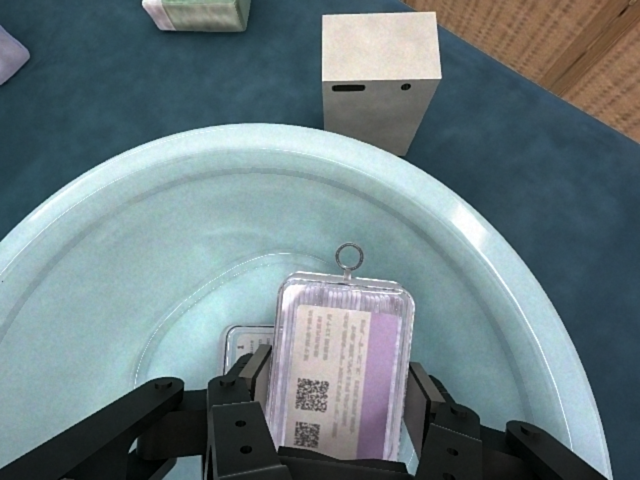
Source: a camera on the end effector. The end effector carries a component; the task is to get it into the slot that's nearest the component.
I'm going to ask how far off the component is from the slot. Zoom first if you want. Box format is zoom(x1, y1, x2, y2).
zoom(150, 70, 480, 400)
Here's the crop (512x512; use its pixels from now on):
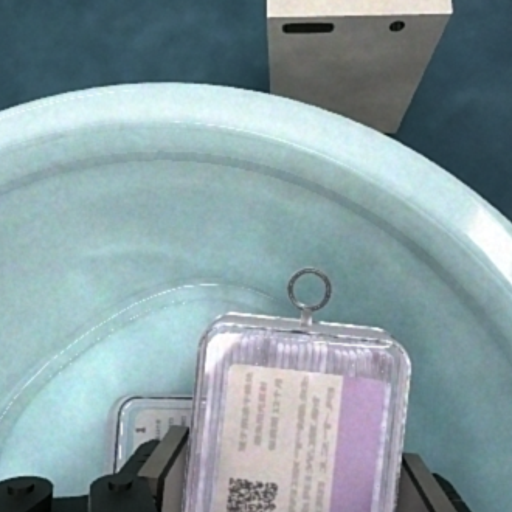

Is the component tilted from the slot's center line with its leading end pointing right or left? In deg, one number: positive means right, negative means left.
+7

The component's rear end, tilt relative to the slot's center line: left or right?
Left

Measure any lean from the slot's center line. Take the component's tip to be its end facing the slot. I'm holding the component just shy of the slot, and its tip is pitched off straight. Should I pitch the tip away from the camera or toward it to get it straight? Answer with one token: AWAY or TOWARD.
AWAY
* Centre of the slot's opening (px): [308, 28]
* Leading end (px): [311, 267]
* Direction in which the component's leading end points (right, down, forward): [0.10, -0.99, -0.02]
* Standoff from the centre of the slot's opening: 77 mm
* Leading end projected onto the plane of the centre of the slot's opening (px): [308, 29]
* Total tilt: 15°
